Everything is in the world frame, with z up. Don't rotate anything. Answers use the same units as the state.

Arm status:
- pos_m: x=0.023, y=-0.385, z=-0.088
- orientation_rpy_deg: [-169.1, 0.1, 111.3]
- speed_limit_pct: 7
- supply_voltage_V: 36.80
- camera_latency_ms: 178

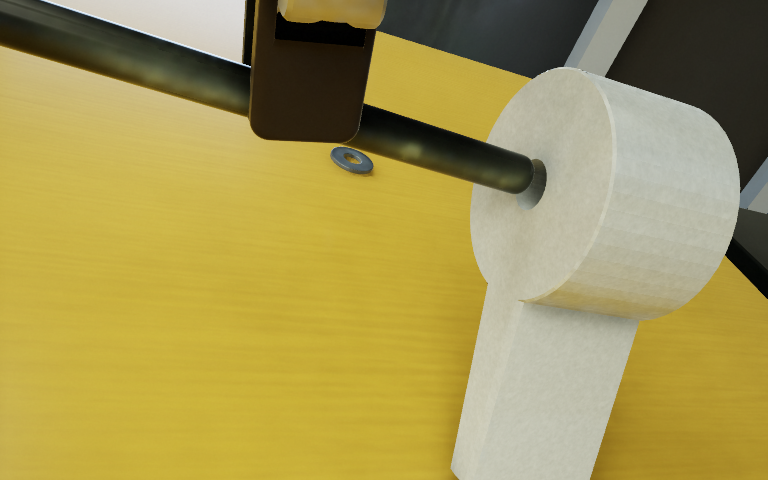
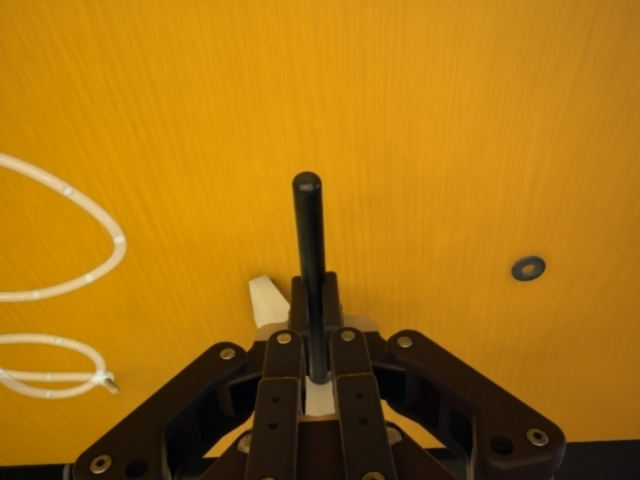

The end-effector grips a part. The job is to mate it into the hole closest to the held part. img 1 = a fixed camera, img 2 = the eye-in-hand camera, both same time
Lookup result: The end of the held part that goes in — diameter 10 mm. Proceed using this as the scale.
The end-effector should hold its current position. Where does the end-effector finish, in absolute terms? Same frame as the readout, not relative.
x=0.023, y=-0.385, z=-0.088
